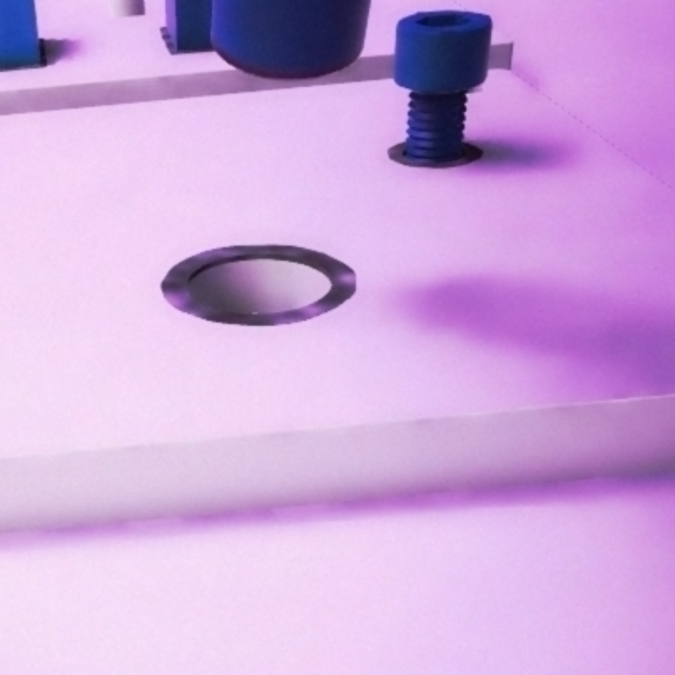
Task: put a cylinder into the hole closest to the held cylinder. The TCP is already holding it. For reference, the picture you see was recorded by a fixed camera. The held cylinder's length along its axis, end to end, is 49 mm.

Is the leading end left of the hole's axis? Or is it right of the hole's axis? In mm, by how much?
2.8 mm right

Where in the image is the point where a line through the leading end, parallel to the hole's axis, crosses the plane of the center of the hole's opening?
(283, 282)

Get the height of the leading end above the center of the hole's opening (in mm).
26.7

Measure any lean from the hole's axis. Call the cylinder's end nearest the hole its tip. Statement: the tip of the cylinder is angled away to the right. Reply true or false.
false

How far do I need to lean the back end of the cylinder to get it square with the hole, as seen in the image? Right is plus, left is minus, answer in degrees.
-5°

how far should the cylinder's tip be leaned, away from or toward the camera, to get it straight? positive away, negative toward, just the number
-15°

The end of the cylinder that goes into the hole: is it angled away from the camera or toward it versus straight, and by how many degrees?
Away from the camera, 15°

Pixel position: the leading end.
(286, 43)

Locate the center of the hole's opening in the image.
(258, 282)
